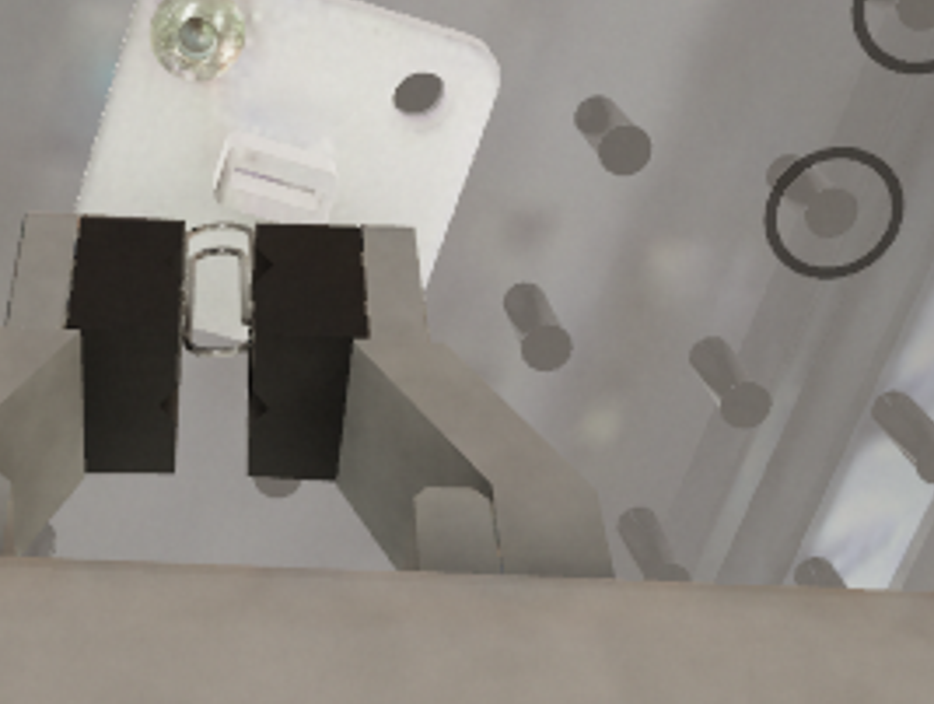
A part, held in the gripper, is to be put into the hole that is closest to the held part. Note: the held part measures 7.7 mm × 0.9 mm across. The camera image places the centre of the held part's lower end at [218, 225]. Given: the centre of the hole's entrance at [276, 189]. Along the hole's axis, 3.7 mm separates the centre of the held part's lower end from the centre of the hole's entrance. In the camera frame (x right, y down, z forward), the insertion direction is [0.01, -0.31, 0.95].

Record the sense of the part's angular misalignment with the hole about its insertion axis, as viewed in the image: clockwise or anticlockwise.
anticlockwise
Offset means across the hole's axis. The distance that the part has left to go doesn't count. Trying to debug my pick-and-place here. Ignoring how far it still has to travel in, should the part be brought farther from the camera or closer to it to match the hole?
Closer
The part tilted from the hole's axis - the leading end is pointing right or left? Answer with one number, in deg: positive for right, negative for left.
+0.2
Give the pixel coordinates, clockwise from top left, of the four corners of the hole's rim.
[235, 166], [323, 192], [316, 212], [229, 186]
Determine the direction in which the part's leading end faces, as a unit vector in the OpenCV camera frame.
[0.01, -0.31, 0.95]
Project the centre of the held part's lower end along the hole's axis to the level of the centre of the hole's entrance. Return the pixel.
[218, 214]
